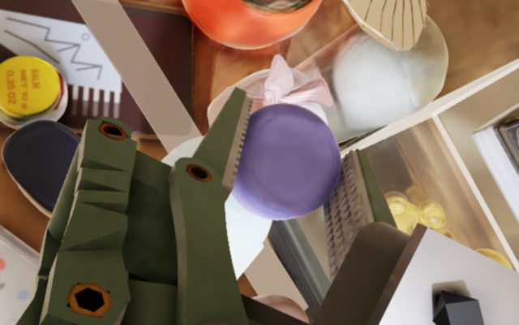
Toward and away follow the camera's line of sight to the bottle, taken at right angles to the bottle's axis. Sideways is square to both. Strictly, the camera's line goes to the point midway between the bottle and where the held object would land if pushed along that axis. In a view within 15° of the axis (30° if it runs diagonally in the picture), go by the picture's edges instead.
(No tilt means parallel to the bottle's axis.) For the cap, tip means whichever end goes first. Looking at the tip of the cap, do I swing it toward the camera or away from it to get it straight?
Toward
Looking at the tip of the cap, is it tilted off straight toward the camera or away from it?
Away
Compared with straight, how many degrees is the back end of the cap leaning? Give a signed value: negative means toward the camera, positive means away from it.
-7°
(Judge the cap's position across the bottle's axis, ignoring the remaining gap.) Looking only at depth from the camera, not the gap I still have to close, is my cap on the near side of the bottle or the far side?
It's on the far side.
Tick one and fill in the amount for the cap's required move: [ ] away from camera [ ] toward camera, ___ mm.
Toward camera, 4.3 mm
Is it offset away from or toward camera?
Away
